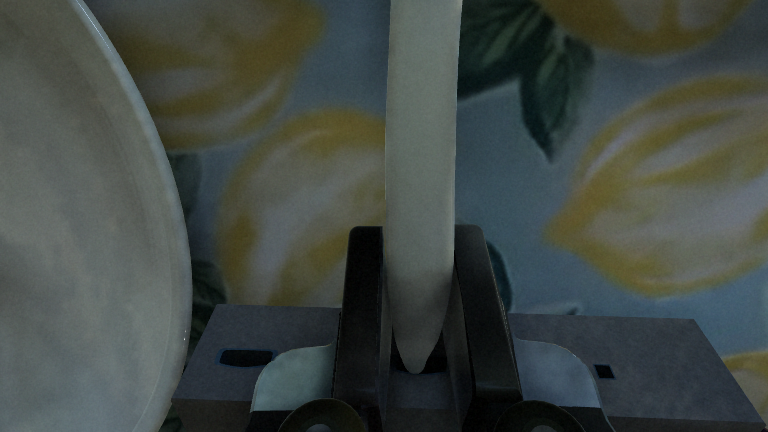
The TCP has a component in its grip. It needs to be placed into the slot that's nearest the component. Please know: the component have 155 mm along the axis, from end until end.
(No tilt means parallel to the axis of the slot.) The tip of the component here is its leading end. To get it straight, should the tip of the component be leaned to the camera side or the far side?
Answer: Lean it 2° to the far side.

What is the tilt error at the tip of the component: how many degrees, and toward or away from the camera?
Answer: 2° toward the camera

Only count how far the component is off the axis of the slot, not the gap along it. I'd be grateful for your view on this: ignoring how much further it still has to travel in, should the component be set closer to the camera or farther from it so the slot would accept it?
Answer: farther

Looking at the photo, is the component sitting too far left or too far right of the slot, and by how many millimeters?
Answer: Too far left, 1.6 mm
